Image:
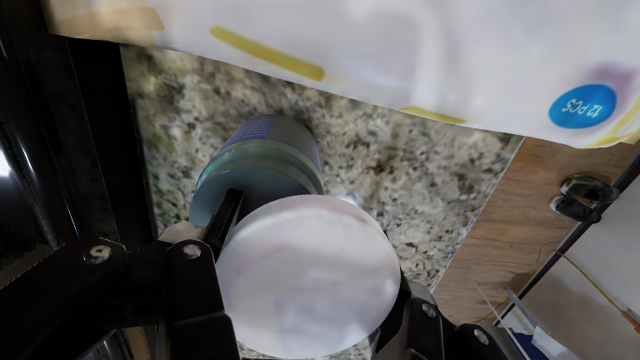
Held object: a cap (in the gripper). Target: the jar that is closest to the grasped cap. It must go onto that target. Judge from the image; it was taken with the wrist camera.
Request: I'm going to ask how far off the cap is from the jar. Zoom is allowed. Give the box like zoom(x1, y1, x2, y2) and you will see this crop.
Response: zoom(130, 0, 490, 360)
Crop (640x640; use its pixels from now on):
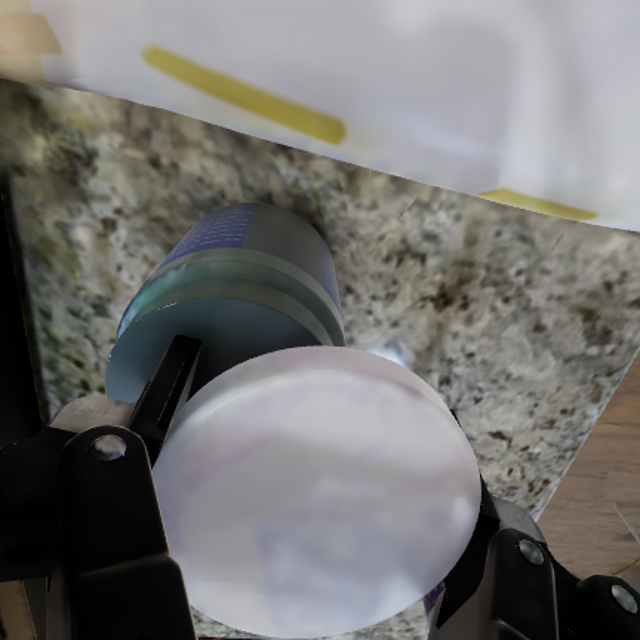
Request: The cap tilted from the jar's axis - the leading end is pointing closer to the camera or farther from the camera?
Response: Farther
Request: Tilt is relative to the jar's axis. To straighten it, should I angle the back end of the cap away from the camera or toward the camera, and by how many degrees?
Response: Away from the camera, 9.9 degrees
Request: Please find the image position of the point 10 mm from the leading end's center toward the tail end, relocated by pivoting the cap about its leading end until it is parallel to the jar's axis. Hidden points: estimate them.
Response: (314, 524)
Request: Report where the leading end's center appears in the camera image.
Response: (314, 483)
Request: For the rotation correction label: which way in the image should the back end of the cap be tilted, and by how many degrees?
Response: Left, 1.8°
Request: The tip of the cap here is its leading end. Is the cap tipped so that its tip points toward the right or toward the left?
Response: Its tip points toward the left.
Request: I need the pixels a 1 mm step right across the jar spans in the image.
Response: 4.0
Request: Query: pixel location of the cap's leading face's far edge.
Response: (294, 597)
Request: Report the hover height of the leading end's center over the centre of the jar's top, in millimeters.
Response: 22.5
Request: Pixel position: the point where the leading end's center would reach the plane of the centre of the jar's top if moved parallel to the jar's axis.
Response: (314, 414)
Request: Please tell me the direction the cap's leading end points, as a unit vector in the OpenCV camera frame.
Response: [-0.11, -0.33, 0.94]
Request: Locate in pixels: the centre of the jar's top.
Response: (224, 400)
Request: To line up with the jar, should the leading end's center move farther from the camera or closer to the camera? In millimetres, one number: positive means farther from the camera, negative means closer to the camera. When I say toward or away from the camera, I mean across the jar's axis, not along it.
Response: -1.6
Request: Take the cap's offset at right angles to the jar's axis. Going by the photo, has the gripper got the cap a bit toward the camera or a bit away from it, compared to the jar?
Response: A bit away from the camera, 1.6 mm.
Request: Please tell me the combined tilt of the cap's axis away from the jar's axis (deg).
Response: 10.0
